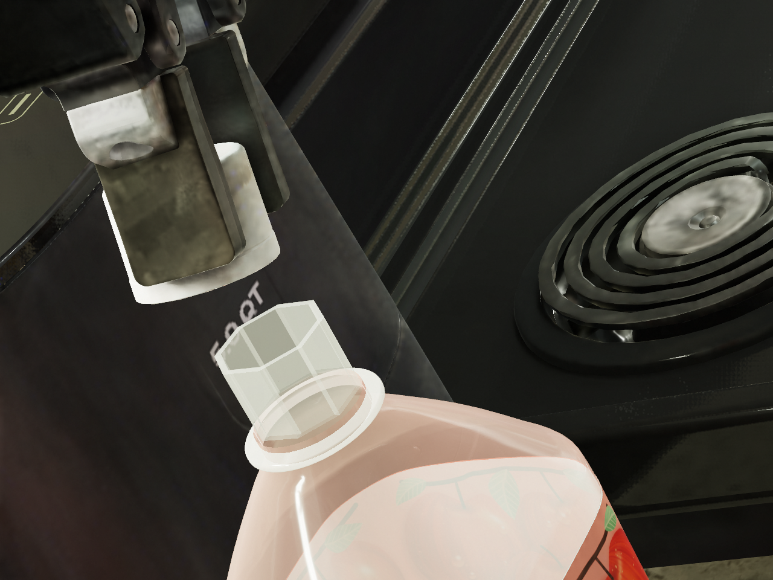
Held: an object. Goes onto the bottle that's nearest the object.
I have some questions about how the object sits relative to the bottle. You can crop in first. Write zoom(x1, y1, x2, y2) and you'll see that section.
zoom(30, 190, 380, 540)
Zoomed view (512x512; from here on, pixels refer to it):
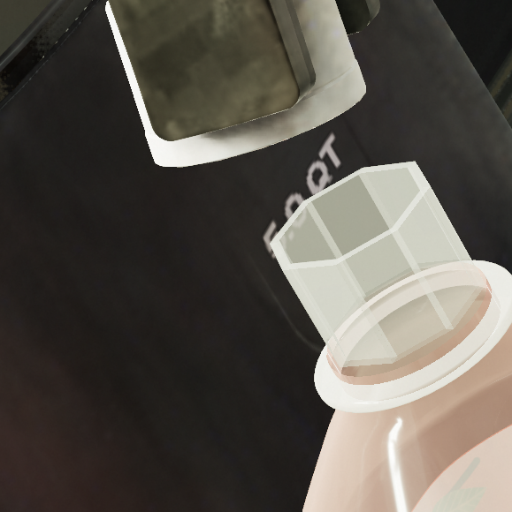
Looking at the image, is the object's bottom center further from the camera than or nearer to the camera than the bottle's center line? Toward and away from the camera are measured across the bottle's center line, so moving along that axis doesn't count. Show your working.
Bottom at (260, 125), bottle at (349, 214)
Gap along the axis ≈ 20.2 mm
Pushed straight on, it lands at (328, 241)
Its miss has a component of 12.8 px nearer to the camera
Scale that way ≈ 3.07 px/mm
Offset = 12.8 / 3.07 = 4.2 mm
Answer: nearer
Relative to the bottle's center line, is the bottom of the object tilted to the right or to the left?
left
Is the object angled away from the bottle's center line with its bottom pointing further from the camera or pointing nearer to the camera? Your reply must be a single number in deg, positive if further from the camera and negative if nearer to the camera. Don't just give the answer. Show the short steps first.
If it were straight, the object would be seen about 67° from end-on
It's seen about 78° from end-on
Its top leans 78 - 67 = 11° further from the camera, so its bottom points nearer to the camera
Answer: -11
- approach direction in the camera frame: [0.43, 0.79, 0.43]
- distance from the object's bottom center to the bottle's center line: 6.1 mm
